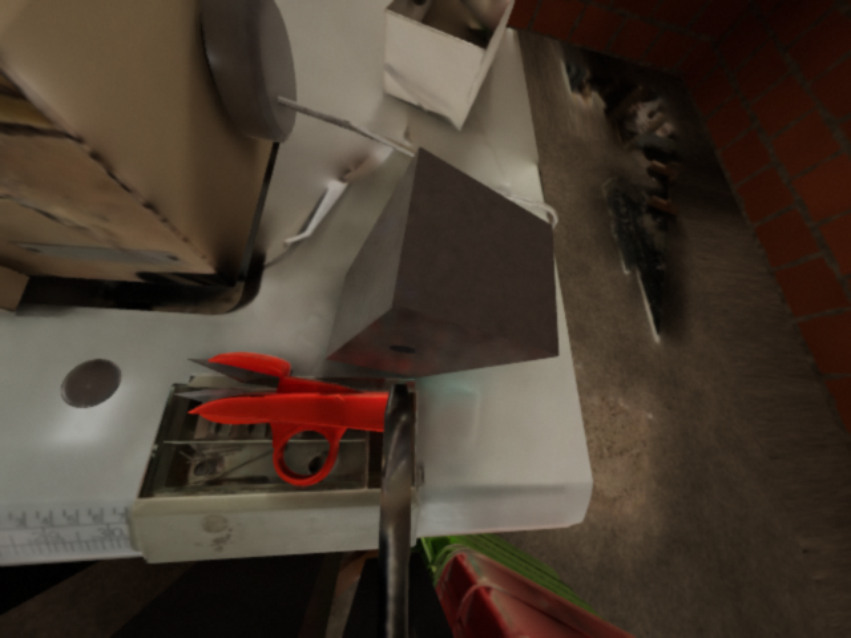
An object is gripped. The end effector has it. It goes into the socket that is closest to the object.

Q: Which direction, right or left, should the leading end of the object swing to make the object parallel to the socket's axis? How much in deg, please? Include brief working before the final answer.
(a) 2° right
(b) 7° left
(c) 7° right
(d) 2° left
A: Leading end at [398, 385]
50 mm back along its center line: [394, 549]
If it were straight, that would be at [374, 548]
The difference has a component of 20.0 px right
At about 3.23 px/mm, that's 20.0 / 3.23 = 6.2 mm
Its tail end leans asin(6.2 / 50) = 7° that way, so its leading end points left
So: c
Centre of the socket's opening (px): [403, 349]
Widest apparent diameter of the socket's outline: 29 px
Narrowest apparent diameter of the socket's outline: 7 px
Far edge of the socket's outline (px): [402, 352]
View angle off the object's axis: 84°
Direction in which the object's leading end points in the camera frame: [-0.01, -0.94, 0.34]
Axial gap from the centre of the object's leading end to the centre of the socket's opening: 13.2 mm
